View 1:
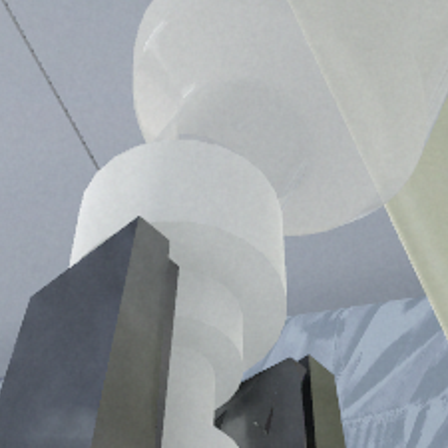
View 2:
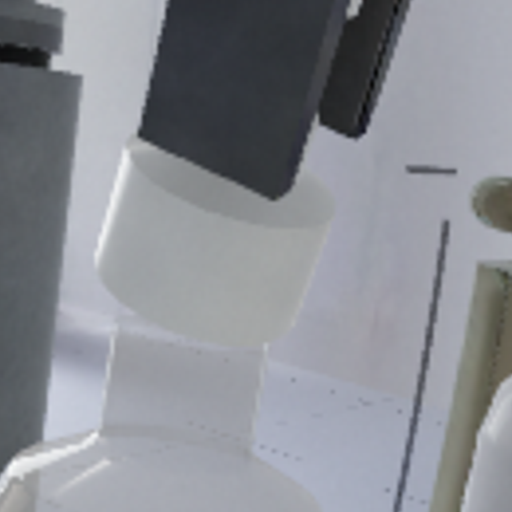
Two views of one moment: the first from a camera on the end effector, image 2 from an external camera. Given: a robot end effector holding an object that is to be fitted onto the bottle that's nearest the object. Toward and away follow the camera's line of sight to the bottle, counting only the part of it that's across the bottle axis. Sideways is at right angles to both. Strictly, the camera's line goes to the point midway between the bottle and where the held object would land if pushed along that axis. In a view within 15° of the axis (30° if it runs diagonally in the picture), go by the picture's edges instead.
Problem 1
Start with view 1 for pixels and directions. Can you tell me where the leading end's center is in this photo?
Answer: (181, 220)
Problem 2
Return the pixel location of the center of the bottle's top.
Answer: (241, 142)
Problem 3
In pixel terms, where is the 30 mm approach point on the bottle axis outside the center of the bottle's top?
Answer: (146, 278)
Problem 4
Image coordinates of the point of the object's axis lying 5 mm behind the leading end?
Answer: (178, 247)
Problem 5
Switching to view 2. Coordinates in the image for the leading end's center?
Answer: (195, 288)
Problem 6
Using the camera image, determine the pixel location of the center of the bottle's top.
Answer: (174, 440)
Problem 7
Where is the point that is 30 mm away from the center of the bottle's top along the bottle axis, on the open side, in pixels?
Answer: (211, 193)
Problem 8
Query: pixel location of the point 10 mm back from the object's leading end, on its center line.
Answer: (217, 213)
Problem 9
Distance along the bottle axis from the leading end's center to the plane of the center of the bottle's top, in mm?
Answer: 18.6 mm
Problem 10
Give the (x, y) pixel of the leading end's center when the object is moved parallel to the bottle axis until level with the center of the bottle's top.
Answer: (172, 439)
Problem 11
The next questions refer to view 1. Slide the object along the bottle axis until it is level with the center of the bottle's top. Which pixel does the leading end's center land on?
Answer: (237, 141)
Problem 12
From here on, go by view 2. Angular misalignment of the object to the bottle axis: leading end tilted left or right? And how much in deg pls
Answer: left, 7°
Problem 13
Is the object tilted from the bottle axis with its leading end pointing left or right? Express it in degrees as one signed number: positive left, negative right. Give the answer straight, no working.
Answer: 7
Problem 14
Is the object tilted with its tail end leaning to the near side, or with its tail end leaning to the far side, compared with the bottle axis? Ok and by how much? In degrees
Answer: near side, 19°
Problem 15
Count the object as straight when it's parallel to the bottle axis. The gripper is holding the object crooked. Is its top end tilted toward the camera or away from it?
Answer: toward
